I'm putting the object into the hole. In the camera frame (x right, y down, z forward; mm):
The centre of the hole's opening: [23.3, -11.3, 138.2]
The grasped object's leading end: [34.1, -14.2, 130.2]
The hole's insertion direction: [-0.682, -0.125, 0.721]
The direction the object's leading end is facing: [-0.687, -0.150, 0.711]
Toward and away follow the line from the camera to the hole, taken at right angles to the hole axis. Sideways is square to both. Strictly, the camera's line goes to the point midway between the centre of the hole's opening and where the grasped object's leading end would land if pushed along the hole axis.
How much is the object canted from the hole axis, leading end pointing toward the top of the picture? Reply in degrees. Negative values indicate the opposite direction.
1
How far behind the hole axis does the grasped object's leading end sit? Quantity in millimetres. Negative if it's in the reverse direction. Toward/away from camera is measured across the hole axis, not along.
2.4
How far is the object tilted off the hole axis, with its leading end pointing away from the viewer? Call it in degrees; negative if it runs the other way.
-1
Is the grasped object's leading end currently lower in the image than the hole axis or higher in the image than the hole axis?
Higher
